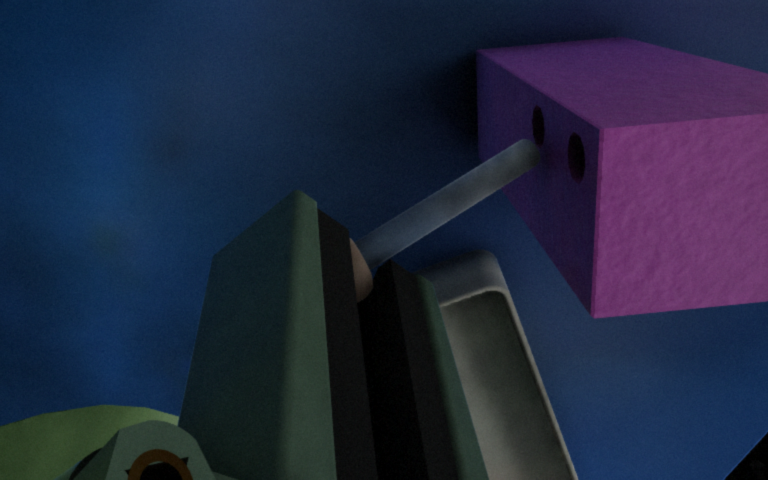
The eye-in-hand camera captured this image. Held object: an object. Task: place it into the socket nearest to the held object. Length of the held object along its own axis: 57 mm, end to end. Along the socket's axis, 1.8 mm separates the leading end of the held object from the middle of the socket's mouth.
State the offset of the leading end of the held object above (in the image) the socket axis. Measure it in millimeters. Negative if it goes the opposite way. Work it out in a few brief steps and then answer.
Leading end at (533, 149), socket at (538, 126)
Gap along the axis ≈ 1.8 mm
Pushed straight in, it lands at (542, 149)
Its miss has a component of 22.8 px down in the image
Scale that way ≈ 5.04 px/mm
Offset = 22.8 / 5.04 = 4.5 mm
=> -4.5
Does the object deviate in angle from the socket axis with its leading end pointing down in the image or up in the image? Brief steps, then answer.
Leading end at (533, 149)
30 mm back along its center line: (406, 225)
If it were straight, that would be at (383, 163)
The difference has a component of 61.8 px down in the image
At about 5.13 px/mm, that's 61.8 / 5.13 = 12.0 mm
Its back end leans asin(12.0 / 30) = 24° that way, so its leading end points up in the image
=> up
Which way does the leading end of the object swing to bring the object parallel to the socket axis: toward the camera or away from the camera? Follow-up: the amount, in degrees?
toward, 13°
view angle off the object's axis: 65°
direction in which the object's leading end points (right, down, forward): [0.85, -0.51, 0.17]
